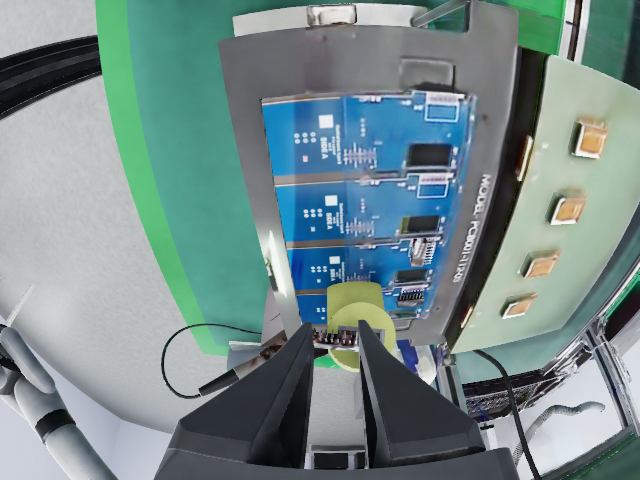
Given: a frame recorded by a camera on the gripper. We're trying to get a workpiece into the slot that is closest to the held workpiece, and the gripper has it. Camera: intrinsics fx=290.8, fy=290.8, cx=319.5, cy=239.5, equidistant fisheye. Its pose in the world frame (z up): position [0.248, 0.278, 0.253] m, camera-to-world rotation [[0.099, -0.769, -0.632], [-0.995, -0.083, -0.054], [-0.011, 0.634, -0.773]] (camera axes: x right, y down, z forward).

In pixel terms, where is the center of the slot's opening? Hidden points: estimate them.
(361, 334)
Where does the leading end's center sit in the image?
(336, 344)
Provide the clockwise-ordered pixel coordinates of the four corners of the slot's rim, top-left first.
(341, 326), (382, 329), (381, 342), (339, 339)
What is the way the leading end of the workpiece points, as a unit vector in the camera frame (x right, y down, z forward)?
[0.09, 0.59, 0.80]
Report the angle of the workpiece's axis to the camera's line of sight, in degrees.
16
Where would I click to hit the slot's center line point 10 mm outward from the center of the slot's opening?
(362, 331)
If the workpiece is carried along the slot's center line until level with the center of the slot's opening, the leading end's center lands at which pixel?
(336, 352)
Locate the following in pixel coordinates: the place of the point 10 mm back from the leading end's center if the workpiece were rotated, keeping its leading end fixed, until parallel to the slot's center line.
(336, 340)
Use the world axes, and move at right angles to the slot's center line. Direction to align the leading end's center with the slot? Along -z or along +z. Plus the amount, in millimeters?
9 mm -z
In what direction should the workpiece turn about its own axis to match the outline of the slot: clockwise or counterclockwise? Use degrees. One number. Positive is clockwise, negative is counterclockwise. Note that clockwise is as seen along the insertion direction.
0
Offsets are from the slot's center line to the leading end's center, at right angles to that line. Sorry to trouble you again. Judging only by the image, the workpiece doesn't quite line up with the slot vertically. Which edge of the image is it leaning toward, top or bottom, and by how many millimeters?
Bottom, 10 mm
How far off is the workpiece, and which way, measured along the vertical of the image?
10 mm toward the bottom
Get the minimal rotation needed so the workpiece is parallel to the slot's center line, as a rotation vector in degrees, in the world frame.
[2, -6, -1]
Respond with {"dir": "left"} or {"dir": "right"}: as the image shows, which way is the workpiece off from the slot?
{"dir": "left"}
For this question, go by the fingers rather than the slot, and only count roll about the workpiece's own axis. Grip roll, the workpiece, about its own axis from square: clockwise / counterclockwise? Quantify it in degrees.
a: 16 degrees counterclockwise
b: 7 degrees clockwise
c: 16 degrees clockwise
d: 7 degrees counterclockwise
b
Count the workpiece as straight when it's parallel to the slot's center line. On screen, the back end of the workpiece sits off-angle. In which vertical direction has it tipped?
Up
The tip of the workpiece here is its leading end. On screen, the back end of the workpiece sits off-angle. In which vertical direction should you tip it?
Down
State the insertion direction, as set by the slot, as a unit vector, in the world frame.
[-0.92, -0.15, -0.35]
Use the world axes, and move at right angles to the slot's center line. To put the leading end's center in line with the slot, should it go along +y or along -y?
-y
